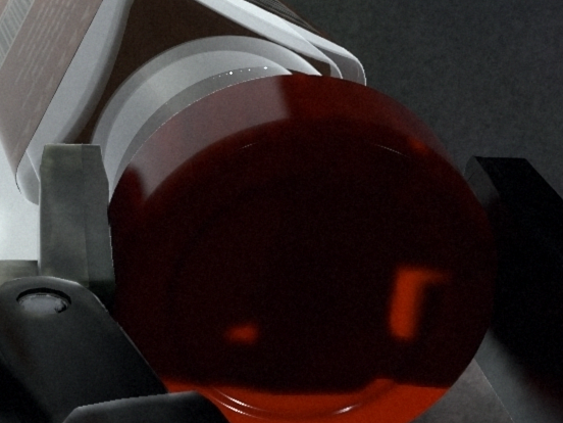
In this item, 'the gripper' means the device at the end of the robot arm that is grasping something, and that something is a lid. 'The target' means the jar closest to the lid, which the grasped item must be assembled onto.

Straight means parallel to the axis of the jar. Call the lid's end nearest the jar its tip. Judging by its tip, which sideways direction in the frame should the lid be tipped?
Left
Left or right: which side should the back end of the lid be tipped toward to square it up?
Right
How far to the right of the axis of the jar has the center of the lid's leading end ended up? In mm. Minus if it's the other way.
-1
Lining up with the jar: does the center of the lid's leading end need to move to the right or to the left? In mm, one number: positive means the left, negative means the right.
-1
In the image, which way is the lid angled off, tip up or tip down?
Tip up
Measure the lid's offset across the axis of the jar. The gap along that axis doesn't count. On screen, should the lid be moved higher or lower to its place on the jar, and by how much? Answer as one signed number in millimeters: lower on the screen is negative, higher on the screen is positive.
-2 mm
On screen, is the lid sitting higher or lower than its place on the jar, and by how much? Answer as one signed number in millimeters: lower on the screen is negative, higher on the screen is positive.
+2 mm
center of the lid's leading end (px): (283, 242)
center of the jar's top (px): (249, 205)
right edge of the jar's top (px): (387, 196)
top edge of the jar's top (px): (257, 66)
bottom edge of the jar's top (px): (242, 334)
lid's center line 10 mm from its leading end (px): (299, 283)
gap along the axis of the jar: 16 mm
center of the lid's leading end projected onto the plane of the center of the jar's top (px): (244, 193)
